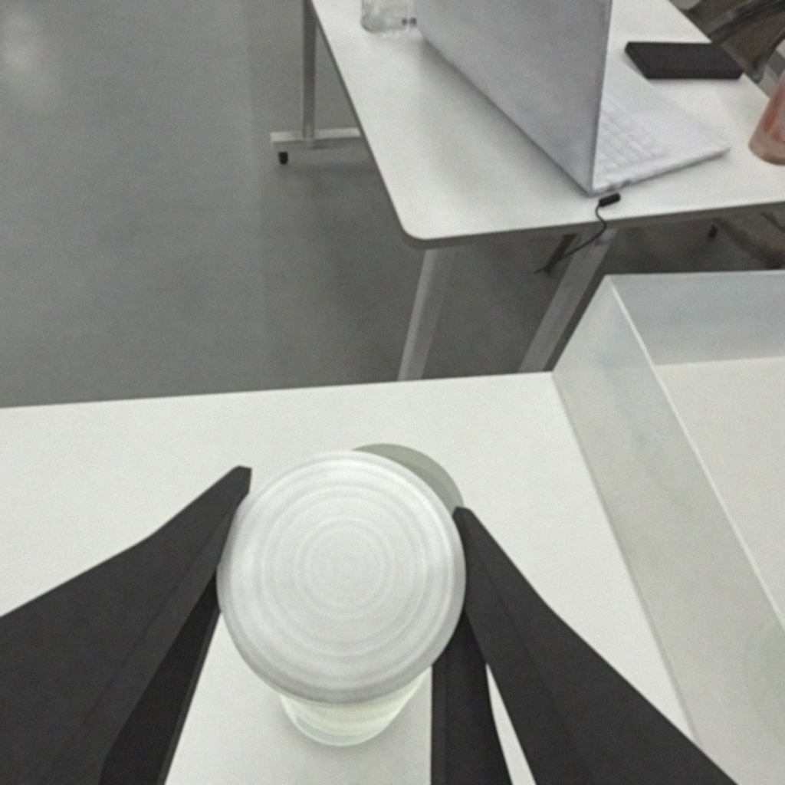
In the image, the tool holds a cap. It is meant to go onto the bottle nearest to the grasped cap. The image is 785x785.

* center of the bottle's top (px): [388, 512]
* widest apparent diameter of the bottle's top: 161 px
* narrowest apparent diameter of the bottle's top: 149 px
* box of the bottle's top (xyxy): [307, 443, 467, 593]
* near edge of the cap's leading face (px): [307, 704]
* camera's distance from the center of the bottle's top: 13.5 cm
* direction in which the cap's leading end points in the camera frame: [-0.14, 0.44, 0.89]
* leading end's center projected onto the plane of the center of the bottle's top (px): [335, 602]
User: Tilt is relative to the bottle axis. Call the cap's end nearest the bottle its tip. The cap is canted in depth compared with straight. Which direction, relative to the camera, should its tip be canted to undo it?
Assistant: Toward the camera
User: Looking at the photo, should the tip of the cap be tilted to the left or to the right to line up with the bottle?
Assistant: To the right.
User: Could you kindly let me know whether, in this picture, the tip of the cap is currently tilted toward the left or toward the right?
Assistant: The tip is tilted toward the left.
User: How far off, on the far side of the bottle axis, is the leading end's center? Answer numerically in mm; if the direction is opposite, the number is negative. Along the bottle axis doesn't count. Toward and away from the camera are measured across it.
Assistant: -21.1
